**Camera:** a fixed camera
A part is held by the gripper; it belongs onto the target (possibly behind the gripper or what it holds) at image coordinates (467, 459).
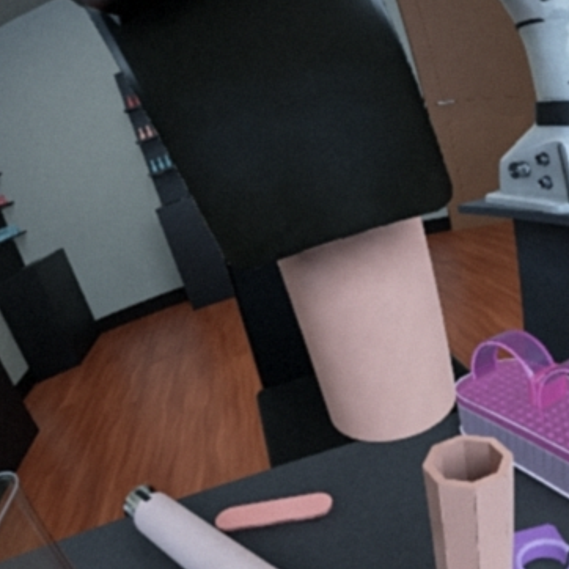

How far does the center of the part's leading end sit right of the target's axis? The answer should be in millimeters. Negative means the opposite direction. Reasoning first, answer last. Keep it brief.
Bottom at [392, 399], target at [467, 459]
Gap along the axis ≈ 11.3 mm
Pushed straight on, it lands at [404, 464]
Its miss has a component of 63.6 px left
Scale that way ≈ 6.59 px/mm
Offset = 63.6 / 6.59 = 9.7 mm
Answer: -9.7
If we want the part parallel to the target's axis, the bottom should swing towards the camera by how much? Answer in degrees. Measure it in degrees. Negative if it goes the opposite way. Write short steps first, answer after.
Bottom at [392, 399]
20 mm back along its center line: [357, 268]
If it were straight, that would be at [362, 263]
The difference has a component of 4.0 px towards the camera
At about 2.02 px/mm, that's 4.0 / 2.02 = 2.0 mm
Its top leans asin(2.0 / 20) = 6° that way, so its bottom points away from the camera
Answer: 6
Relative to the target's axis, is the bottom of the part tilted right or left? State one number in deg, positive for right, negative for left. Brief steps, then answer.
Bottom at [392, 399]
20 mm back along its center line: [357, 268]
If it were straight, that would be at [362, 263]
The difference has a component of 4.9 px left
At about 8.21 px/mm, that's 4.9 / 8.21 = 0.6 mm
Its top leans asin(0.6 / 20) = 2° that way, so its bottom points right
Answer: 2
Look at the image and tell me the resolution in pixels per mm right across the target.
6.6
